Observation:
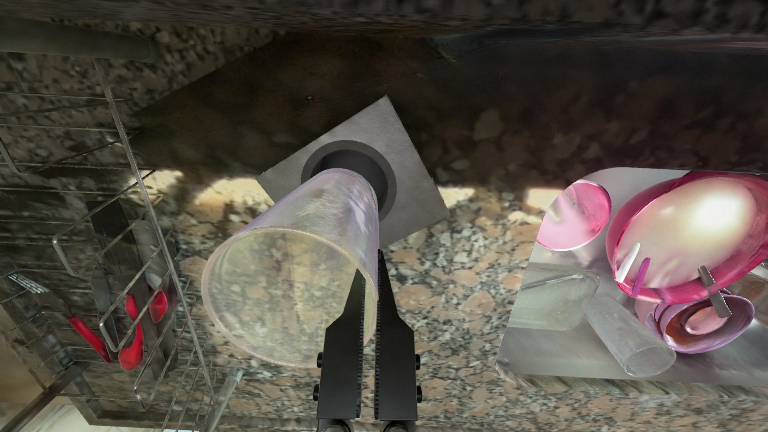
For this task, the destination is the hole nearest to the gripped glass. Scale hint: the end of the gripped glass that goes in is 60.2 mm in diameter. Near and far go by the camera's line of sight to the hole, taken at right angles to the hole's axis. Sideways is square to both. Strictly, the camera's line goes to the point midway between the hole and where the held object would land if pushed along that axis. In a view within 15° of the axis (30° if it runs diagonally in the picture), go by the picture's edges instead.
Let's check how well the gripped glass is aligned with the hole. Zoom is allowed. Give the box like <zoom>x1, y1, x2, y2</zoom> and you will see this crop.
<zoom>220, 110, 520, 410</zoom>
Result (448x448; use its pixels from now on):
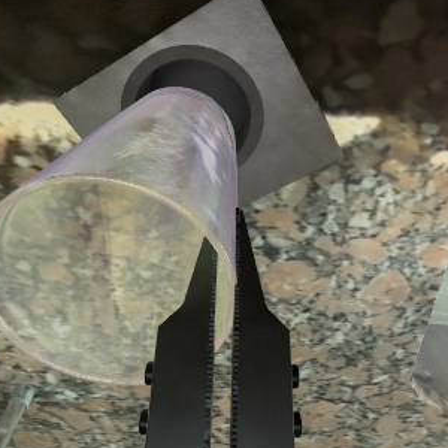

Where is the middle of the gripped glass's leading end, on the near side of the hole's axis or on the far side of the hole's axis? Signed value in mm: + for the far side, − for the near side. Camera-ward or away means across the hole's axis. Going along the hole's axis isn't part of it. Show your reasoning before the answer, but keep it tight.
Leading end at (180, 139), hole at (192, 117)
Gap along the axis ≈ 13.9 mm
Pushed straight in, it lands at (185, 129)
Its miss has a component of 13.3 px to the far side
Scale that way ≈ 1.74 px/mm
Offset = 13.3 / 1.74 = 7.6 mm
Answer: +7.6

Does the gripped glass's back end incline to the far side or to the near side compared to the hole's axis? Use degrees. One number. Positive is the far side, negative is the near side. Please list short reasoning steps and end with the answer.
If it were straight, the gripped glass would be seen about 25° from end-on
It's seen about 24° from end-on
Its back end leans 25 - 24 = 1° to the near side, so its leading end points to the far side
Answer: -1

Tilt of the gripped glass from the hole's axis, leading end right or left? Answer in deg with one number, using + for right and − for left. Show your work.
Leading end at (180, 139)
50 mm back along its center line: (158, 185)
If it were straight, that would be at (160, 188)
The difference has a component of 2.9 px left
At about 2.58 px/mm, that's 2.9 / 2.58 = 1.1 mm
Its back end leans asin(1.1 / 50) = 1° that way, so its leading end points right
Answer: +1

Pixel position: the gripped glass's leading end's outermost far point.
(162, 183)

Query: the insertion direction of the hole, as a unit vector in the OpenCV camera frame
[0.02, -0.43, 0.90]
